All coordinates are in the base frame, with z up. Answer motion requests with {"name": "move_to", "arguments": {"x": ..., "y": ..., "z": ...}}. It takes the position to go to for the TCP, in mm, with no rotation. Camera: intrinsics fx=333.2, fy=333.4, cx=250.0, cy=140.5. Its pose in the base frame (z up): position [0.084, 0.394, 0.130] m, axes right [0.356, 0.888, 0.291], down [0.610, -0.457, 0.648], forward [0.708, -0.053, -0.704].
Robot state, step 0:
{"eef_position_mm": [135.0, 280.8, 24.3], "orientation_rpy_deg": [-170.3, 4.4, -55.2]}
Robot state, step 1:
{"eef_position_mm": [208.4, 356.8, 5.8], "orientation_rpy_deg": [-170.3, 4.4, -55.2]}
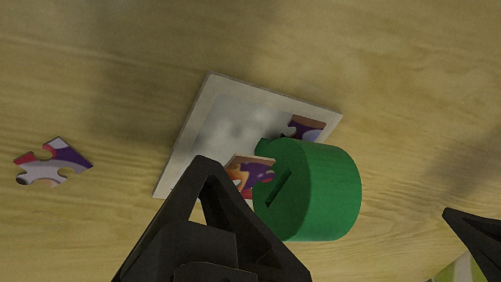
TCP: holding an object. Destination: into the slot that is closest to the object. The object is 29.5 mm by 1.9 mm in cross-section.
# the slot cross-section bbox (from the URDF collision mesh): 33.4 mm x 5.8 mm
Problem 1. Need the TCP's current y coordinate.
356.8
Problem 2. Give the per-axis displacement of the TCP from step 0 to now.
[73.4, 76.0, -18.5]
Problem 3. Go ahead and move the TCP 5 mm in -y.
{"name": "move_to", "arguments": {"x": 208.4, "y": 351.8, "z": 5.8}}
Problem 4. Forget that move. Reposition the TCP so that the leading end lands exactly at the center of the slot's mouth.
{"name": "move_to", "arguments": {"x": 218.4, "y": 355.7, "z": 7.6}}
